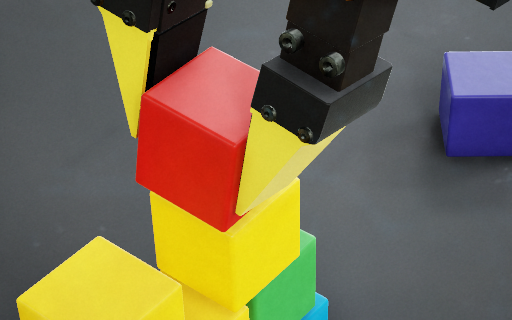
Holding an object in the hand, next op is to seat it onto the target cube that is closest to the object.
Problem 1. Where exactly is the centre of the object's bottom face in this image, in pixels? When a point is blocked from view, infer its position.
[212, 180]

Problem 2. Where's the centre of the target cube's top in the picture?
[224, 184]

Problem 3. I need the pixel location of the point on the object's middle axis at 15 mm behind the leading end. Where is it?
[217, 137]

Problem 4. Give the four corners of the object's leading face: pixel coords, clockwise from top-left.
[133, 182], [201, 130], [289, 178], [223, 235]

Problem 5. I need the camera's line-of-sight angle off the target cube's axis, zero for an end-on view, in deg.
49

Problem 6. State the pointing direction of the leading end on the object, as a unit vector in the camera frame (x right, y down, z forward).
[-0.11, 0.76, 0.64]

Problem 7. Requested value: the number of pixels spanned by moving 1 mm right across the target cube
3.6

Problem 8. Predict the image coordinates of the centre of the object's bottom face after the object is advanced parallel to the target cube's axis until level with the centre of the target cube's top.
[213, 195]

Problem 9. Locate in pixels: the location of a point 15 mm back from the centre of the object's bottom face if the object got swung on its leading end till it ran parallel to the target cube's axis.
[209, 137]

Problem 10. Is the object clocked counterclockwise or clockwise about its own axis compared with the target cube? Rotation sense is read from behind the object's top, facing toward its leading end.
Counterclockwise

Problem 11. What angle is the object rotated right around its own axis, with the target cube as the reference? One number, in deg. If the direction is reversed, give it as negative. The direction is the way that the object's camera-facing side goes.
4

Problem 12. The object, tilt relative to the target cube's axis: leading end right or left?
Left

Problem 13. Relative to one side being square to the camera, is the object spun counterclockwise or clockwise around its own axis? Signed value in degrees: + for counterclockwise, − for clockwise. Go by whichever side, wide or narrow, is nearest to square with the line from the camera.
-32

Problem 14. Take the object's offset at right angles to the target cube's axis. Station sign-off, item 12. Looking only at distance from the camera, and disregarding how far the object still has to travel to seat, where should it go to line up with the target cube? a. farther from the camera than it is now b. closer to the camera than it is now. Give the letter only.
a
